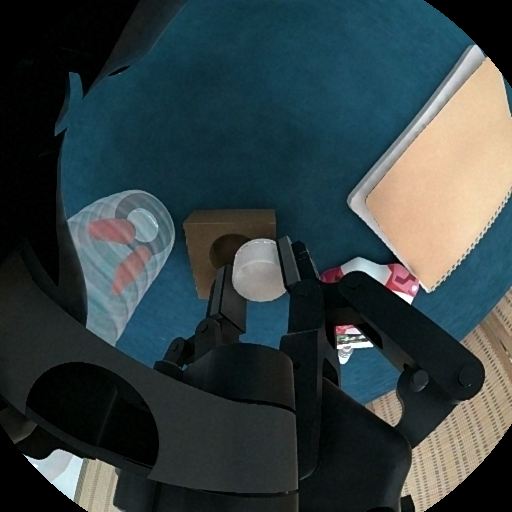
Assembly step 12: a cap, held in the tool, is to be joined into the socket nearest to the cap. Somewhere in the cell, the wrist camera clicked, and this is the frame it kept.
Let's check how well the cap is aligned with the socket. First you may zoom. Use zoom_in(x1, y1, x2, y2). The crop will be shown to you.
zoom_in(200, 190, 360, 350)
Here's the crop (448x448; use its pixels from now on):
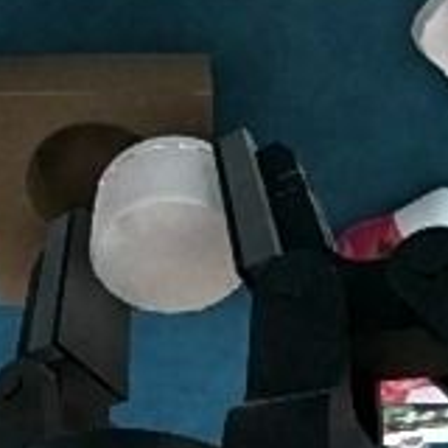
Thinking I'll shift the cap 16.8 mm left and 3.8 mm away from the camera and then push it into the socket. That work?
Not yet. Tilt the cap's rear end 4° left and 5° towards the camera, pivoting on its leading end. Then make that move, and guide it straight in.
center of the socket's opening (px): (96, 187)
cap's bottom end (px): (171, 197)
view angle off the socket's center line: 33°
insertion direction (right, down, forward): [0.04, -0.53, 0.85]
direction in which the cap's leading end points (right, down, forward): [-0.01, -0.60, 0.80]
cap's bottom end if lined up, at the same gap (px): (93, 200)
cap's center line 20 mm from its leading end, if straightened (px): (168, 255)
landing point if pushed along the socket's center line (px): (171, 183)
